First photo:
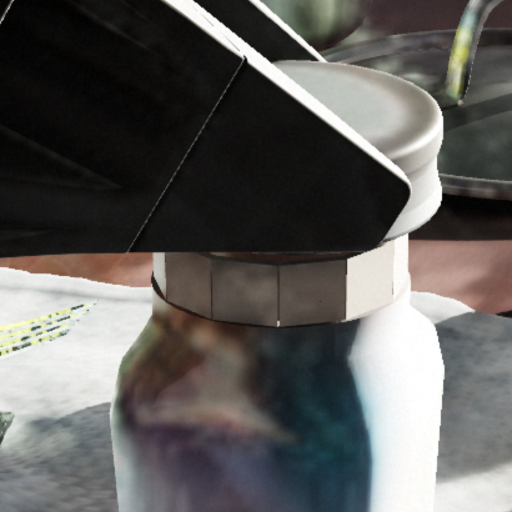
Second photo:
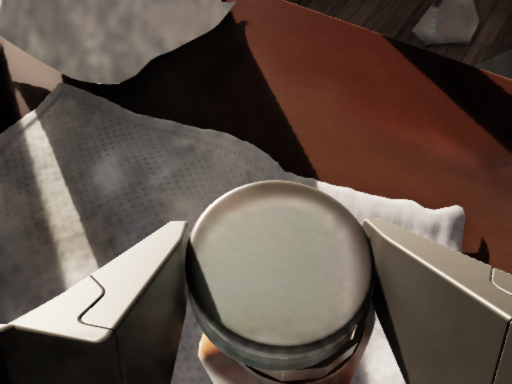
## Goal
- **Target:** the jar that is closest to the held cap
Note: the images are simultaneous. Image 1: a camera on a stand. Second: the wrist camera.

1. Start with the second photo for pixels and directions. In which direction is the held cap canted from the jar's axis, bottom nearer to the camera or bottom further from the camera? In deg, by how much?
further, 0.3°
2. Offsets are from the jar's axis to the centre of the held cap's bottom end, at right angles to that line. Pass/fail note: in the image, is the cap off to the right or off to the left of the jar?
Off to the left
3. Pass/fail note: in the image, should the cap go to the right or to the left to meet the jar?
To the right
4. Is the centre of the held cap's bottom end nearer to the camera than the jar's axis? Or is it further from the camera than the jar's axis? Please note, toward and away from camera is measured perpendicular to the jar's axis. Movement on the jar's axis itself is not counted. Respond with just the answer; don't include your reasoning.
further
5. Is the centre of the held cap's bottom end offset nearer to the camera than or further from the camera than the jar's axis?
further
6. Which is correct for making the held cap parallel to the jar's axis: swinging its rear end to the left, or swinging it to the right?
left
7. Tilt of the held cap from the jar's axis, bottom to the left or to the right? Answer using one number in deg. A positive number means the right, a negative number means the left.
-3.8
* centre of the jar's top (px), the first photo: [280, 218]
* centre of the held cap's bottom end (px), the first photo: [294, 194]
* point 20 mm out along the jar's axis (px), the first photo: [280, 80]
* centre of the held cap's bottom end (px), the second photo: [276, 280]
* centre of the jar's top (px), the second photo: [293, 293]
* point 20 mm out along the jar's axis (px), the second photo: [298, 254]
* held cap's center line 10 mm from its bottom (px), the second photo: [279, 261]
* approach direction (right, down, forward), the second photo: [0.02, 0.58, 0.81]
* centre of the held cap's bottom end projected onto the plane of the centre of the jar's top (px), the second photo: [275, 283]
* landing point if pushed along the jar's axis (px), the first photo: [294, 207]
